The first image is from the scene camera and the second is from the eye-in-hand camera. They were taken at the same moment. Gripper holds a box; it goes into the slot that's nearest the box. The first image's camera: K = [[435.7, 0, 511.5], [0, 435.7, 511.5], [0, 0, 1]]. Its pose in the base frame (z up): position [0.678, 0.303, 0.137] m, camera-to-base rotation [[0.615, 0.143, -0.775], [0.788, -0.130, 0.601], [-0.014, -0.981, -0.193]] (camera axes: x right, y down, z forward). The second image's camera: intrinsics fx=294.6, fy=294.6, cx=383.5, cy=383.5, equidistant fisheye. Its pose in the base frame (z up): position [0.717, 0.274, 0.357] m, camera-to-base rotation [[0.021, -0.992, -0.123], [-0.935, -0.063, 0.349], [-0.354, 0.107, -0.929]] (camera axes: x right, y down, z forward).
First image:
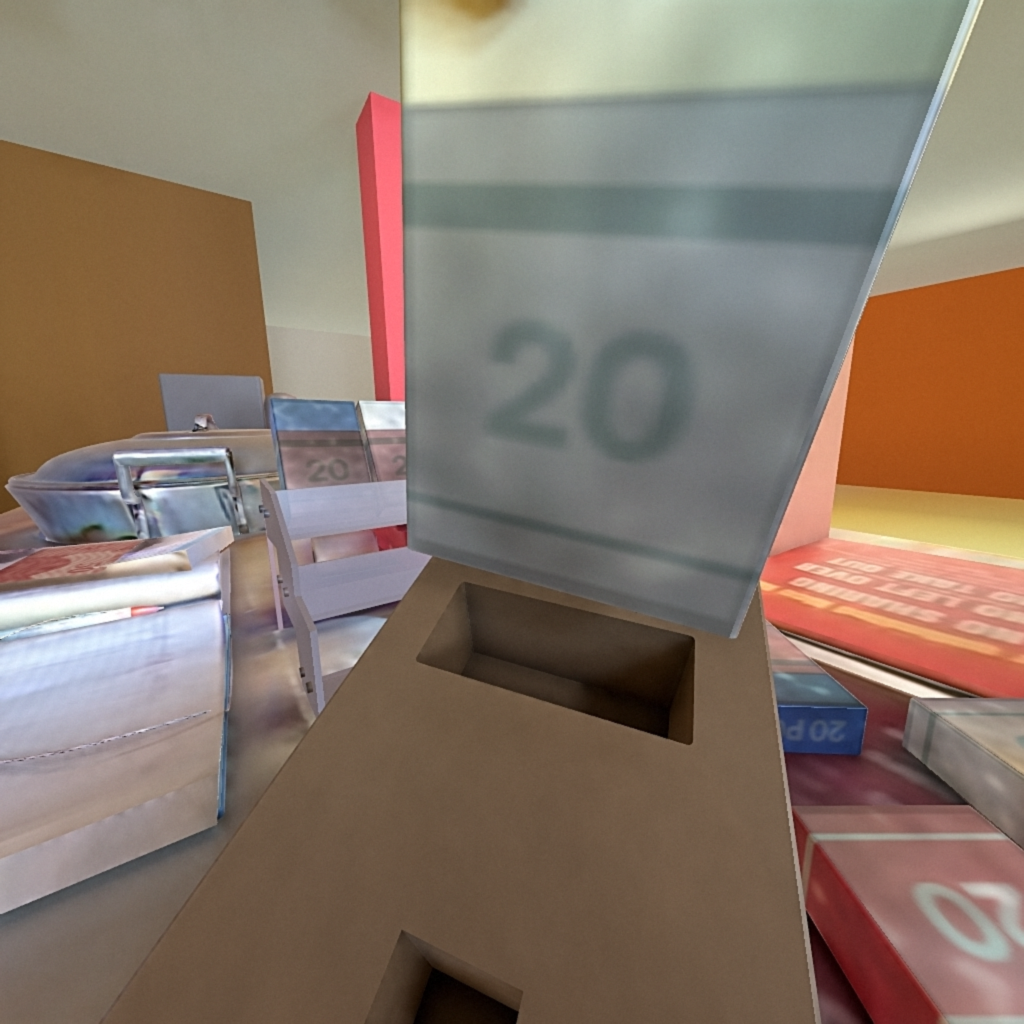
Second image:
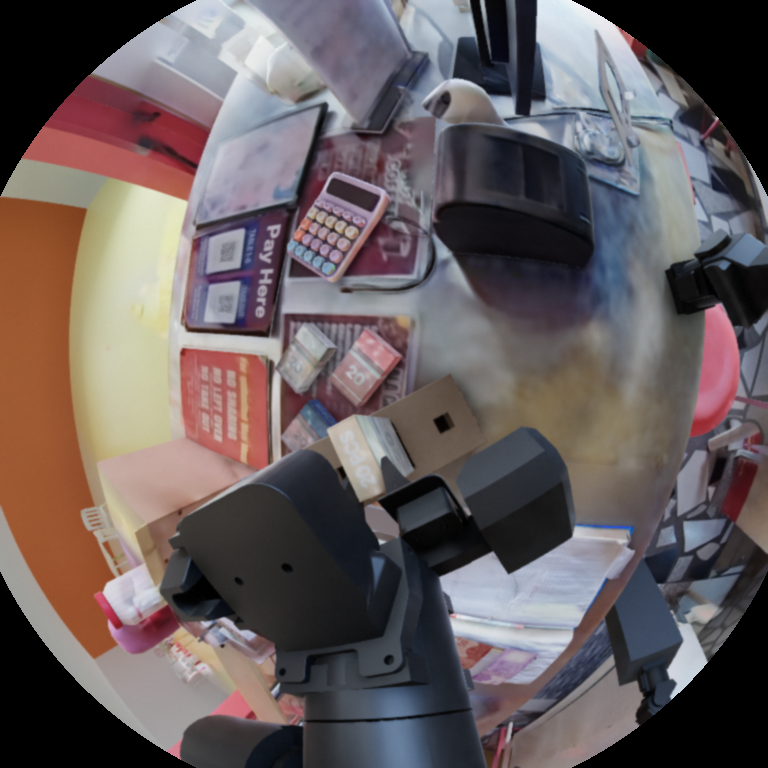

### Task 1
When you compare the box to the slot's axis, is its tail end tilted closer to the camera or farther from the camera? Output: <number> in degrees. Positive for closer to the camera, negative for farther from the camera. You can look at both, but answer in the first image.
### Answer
-13
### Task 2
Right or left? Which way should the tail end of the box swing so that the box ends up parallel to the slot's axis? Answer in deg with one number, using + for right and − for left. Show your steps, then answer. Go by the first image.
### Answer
Leading end at [569, 557]
50 mm back along its center line: [622, 237]
If it were straight, that would be at [590, 233]
The difference has a component of 36.8 px right
At about 8.21 px/mm, that's 36.8 / 8.21 = 4.5 mm
Its tail end leans asin(4.5 / 50) = 5° that way, so its leading end points left
So: -5
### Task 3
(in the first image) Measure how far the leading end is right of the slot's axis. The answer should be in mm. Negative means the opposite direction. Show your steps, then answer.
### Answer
Leading end at [569, 557], slot at [556, 648]
Gap along the axis ≈ 24.9 mm
Pushed straight in, it lands at [564, 641]
Its miss has a component of 7.3 px right
Scale that way ≈ 4.68 px/mm
Offset = 7.3 / 4.68 = 1.6 mm
So: 1.6
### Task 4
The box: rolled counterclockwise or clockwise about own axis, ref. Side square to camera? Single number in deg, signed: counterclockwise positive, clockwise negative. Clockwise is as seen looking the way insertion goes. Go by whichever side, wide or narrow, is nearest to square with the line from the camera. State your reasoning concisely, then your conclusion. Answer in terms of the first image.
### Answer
Across its leading end, its midline runs from [437, 523] to [729, 597]
Square to the camera, that would run from [428, 531] to [726, 585]
So it's rolled about 8° clockwise
So: -8
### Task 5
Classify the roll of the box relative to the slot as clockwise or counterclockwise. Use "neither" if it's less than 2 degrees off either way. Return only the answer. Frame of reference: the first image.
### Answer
neither
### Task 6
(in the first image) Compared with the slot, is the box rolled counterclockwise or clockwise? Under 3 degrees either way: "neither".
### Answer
neither
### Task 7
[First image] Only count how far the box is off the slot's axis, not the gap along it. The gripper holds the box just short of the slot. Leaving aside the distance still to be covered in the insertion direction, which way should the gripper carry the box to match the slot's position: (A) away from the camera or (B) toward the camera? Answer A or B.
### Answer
B
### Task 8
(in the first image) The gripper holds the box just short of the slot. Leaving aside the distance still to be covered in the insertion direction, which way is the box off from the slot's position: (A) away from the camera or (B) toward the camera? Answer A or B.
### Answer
A
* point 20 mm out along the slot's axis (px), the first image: [559, 583]
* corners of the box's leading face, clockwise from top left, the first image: [404, 549], [462, 503], [724, 564], [737, 641]
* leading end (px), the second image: [390, 449]
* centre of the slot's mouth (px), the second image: [393, 449]
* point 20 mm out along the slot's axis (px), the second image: [393, 449]
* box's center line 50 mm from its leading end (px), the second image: [373, 454]
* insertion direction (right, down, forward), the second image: [0.05, 0.21, 0.98]
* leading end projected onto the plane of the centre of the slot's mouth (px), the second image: [391, 449]
